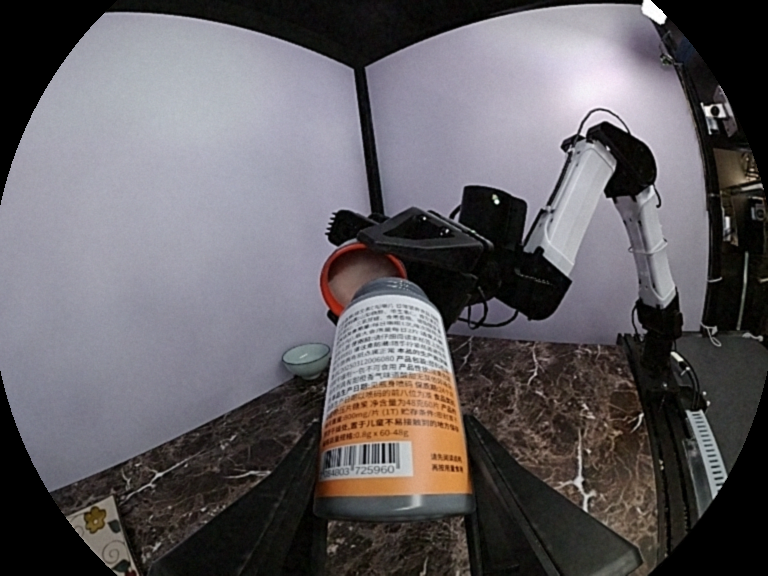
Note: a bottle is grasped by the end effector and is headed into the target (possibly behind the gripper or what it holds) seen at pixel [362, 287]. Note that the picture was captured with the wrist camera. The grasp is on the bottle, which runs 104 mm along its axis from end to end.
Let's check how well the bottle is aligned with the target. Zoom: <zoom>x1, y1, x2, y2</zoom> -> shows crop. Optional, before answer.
<zoom>240, 120, 650, 530</zoom>
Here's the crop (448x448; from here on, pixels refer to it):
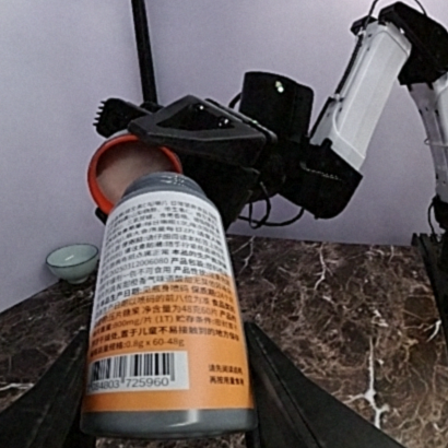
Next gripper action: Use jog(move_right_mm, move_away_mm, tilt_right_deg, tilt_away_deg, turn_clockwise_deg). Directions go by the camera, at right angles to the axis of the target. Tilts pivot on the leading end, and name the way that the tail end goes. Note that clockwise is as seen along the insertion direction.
jog(-15.7, -5.7, -2, -15, 0)
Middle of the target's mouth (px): (134, 183)
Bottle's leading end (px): (163, 205)
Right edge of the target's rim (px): (178, 186)
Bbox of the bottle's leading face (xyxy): [121, 170, 205, 233]
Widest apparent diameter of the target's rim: 88 px
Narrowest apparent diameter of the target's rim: 80 px
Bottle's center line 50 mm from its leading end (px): (166, 293)
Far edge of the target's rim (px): (132, 221)
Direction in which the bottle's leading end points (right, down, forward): [0.00, -0.62, 0.79]
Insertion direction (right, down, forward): [0.01, -0.39, 0.92]
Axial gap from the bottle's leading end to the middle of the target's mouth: 11 mm
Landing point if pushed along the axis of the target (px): (163, 195)
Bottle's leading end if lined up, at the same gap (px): (132, 192)
